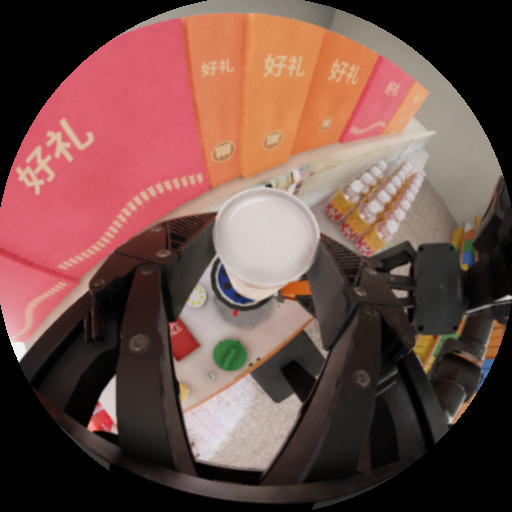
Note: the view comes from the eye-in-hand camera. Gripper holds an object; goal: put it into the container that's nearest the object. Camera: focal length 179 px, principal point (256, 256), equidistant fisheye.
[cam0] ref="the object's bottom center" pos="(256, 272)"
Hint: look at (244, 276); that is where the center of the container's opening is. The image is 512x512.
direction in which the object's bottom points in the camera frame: [-0.06, 0.31, 0.95]
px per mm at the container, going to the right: 0.9
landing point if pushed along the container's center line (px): (255, 273)
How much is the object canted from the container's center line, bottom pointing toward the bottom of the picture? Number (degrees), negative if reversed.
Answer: 0
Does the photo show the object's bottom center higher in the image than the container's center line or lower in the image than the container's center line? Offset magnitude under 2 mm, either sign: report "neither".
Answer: higher
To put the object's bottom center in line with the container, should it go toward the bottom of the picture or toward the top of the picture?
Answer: down
